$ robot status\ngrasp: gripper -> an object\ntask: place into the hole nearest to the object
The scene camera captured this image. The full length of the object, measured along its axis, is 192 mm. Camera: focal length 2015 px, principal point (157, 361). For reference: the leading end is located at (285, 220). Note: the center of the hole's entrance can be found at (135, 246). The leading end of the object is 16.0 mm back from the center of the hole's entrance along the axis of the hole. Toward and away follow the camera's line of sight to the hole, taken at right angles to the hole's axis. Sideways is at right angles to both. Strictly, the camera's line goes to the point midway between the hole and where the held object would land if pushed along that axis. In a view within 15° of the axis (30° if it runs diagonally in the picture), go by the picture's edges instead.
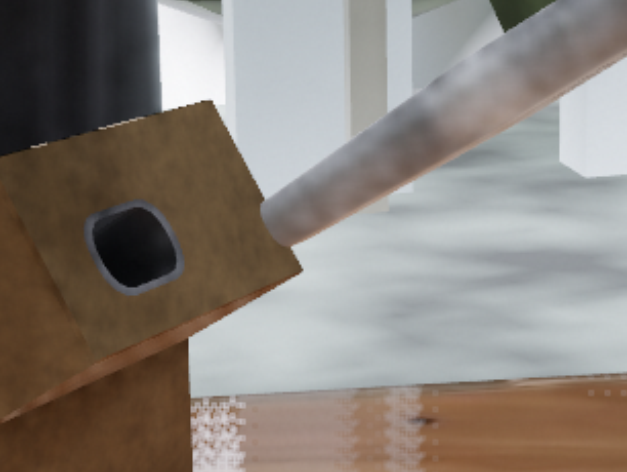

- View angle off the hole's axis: 55.5 deg
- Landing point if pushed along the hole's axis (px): (185, 281)
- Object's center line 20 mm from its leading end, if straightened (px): (424, 137)
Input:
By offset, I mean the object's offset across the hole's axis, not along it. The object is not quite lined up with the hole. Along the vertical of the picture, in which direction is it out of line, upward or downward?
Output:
Downward
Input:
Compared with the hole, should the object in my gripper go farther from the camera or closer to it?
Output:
It should go closer to the camera.
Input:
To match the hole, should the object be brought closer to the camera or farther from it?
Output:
Closer
